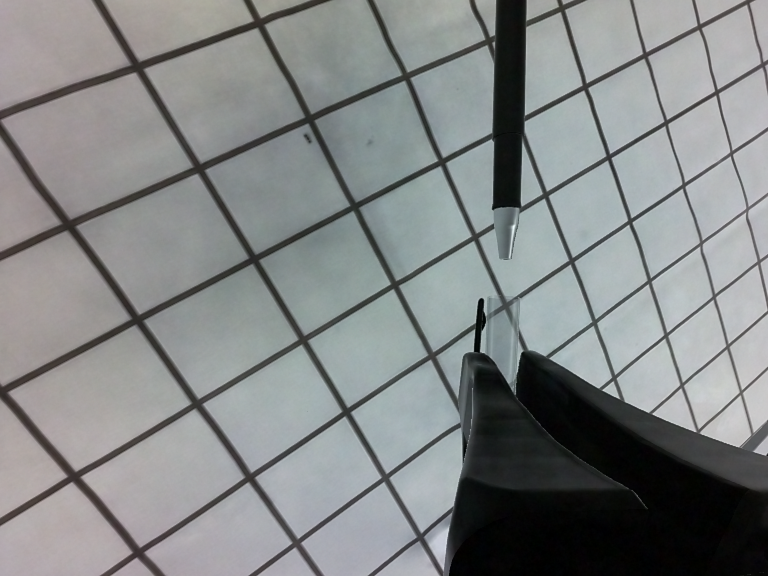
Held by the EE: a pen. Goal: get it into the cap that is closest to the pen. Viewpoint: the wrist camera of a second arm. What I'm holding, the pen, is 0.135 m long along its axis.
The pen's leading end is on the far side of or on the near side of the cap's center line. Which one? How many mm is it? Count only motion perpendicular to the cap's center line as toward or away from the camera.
Unclear from this view: probably between 9 mm to the near side and 3 mm to the far side. A closer look or another angle would help.

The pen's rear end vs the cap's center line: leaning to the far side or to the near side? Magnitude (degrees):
4 degrees to the far side

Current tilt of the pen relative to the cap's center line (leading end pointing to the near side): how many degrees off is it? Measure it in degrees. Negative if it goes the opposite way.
+4

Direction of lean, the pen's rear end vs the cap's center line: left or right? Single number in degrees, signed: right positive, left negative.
-1
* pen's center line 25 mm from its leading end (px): (507, 177)
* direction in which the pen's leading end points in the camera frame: [-0.02, 1.00, 0.02]
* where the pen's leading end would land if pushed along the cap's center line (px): (503, 297)
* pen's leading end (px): (505, 259)
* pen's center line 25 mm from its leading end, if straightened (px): (509, 175)
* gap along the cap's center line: 12 mm
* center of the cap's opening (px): (503, 297)
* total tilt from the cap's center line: 5 degrees
